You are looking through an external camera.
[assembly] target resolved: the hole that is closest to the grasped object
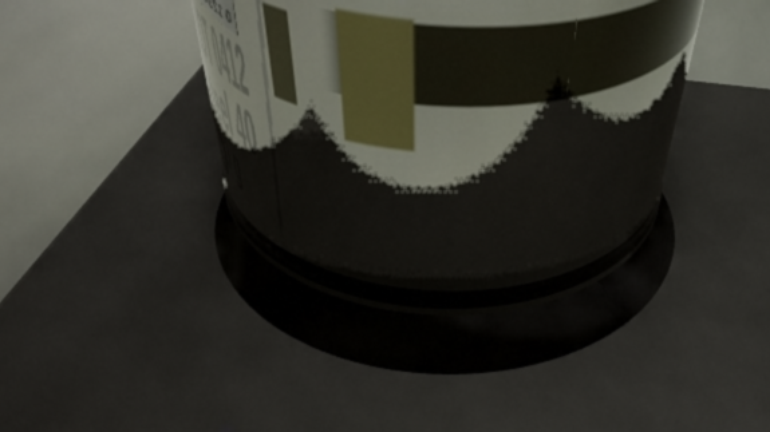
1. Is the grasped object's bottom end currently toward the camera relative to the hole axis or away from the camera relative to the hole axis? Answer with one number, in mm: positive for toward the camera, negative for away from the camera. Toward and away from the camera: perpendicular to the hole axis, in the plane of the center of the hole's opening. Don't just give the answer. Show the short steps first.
Lower end at x=446, y=166, hole at x=448, y=207
Gap along the axis ≈ 1.5 mm
Pushed straight in, it lands at x=446, y=173
Its miss has a component of 33.4 px away from the camera
Scale that way ≈ 3.43 px/mm
Offset = 33.4 / 3.43 = 9.7 mm
Answer: -9.7
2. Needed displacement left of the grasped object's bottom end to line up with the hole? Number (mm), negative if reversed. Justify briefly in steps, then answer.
Lower end at x=446, y=166, hole at x=448, y=207
Gap along the axis ≈ 1.5 mm
Pushed straight in, it lands at x=446, y=173
Its miss has a component of 3.2 px left
Scale that way ≈ 5.93 px/mm
Offset = 3.2 / 5.93 = 0.5 mm
Answer: -0.5
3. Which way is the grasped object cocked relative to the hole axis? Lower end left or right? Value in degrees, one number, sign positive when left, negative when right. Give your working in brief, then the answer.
Lower end at x=446, y=166
20 mm back along its center line: x=448, y=59
If it were straight, that would be at x=447, y=59
The difference has a component of 1.1 px right
At about 6.41 px/mm, that's 1.1 / 6.41 = 0.2 mm
Its top leans asin(0.2 / 20) = 1° that way, so its lower end points left
Answer: +1
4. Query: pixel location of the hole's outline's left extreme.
x=219, y=202
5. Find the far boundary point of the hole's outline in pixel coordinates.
x=450, y=95
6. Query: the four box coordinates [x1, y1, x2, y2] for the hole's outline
[215, 95, 674, 373]
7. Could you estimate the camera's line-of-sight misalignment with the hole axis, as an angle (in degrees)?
54
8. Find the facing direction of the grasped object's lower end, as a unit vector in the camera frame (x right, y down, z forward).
[-0.06, 0.74, 0.67]
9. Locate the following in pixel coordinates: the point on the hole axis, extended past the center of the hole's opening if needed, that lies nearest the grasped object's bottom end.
x=448, y=199
